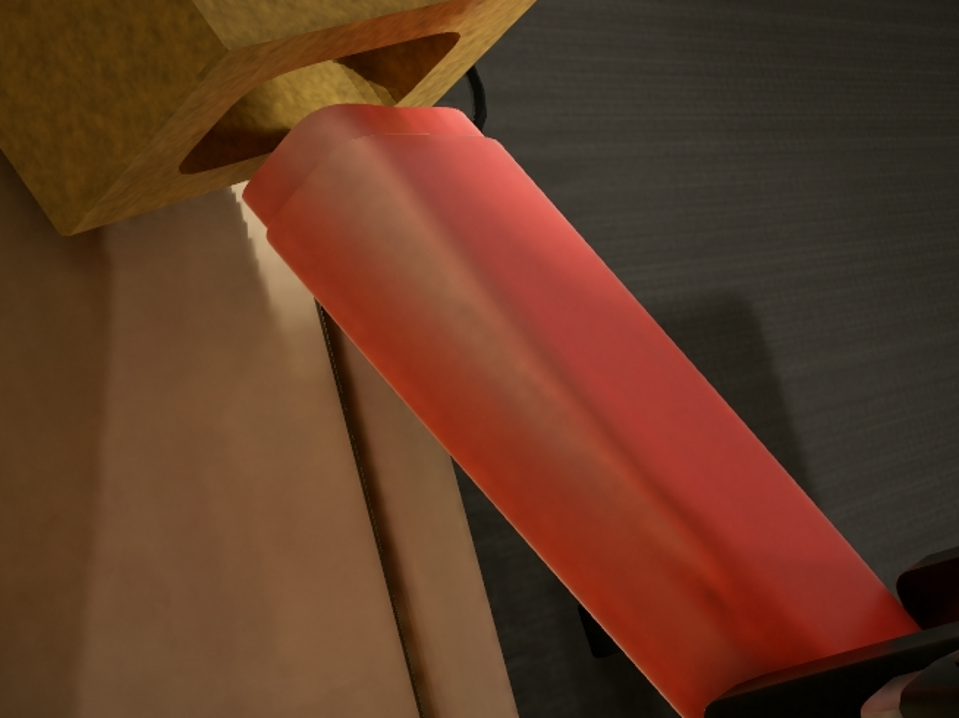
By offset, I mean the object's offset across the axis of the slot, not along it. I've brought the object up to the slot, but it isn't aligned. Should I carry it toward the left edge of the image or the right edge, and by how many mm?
The right edge, 0.7 mm
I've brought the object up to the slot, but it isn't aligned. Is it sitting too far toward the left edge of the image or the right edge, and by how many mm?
The left edge, 0.7 mm
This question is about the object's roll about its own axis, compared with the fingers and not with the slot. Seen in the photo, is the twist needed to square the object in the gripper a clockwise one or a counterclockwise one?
It's a counterclockwise twist.
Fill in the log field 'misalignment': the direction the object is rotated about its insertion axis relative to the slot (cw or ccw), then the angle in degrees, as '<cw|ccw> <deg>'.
cw 13
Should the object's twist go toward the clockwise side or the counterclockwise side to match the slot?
counterclockwise
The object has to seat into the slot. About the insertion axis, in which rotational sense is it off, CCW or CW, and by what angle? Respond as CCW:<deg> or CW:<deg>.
CW:13
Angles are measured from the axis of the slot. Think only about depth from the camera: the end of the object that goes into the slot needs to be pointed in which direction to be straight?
Toward the camera
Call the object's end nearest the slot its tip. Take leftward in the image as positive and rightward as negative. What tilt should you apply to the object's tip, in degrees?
-5°
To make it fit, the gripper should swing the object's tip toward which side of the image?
Right
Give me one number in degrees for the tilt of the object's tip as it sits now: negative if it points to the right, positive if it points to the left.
+5°
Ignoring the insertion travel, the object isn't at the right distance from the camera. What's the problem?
It's too far from the camera.
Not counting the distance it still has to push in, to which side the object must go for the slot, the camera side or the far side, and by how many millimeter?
To the camera side, 2.1 mm.
